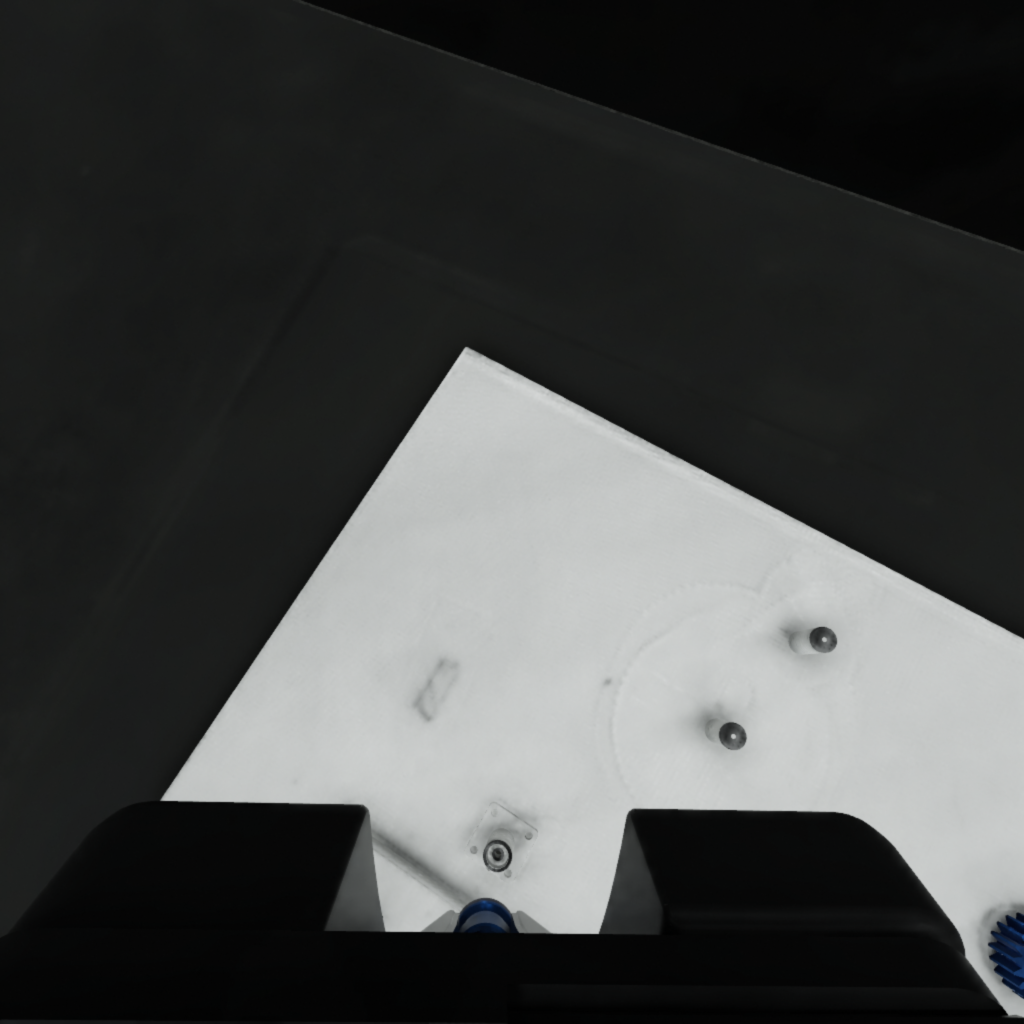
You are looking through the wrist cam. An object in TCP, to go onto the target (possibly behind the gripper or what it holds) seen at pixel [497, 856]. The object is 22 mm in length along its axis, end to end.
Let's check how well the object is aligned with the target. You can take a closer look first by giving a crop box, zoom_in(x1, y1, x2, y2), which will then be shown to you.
zoom_in(380, 810, 580, 1010)
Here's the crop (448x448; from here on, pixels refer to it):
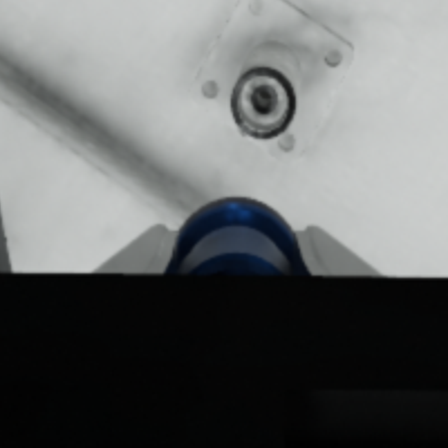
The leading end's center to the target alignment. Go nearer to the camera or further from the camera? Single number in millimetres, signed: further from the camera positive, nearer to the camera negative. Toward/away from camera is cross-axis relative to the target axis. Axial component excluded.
-7
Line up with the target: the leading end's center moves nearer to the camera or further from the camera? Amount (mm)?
7 mm nearer
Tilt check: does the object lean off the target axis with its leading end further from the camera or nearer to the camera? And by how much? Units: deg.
1.9° further
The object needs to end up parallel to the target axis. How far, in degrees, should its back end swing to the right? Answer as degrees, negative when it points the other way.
-5.1
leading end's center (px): [234, 273]
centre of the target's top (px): [262, 104]
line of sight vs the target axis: 14.8°
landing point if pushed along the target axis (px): [260, 168]
